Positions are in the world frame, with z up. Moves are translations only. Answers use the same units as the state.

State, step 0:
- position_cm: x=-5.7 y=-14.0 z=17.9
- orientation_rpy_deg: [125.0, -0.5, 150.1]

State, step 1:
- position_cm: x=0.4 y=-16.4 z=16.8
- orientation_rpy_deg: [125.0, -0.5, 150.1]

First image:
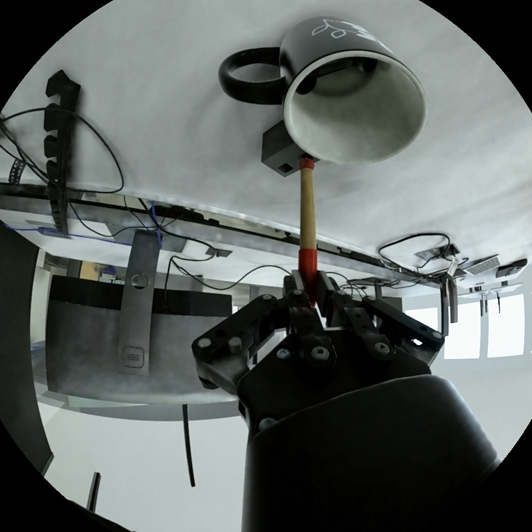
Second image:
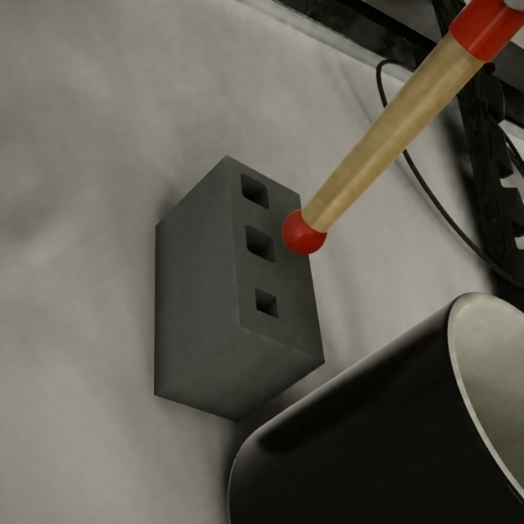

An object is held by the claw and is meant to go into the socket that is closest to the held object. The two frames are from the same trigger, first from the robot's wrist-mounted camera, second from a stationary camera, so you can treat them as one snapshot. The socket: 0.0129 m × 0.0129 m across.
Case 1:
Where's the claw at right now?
x=0.4 y=-16.4 z=16.8
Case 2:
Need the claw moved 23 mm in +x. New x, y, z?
x=2.7 y=-16.4 z=16.8
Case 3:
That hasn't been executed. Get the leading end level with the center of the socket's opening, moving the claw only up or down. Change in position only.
x=0.0 y=0.0 z=-1.0
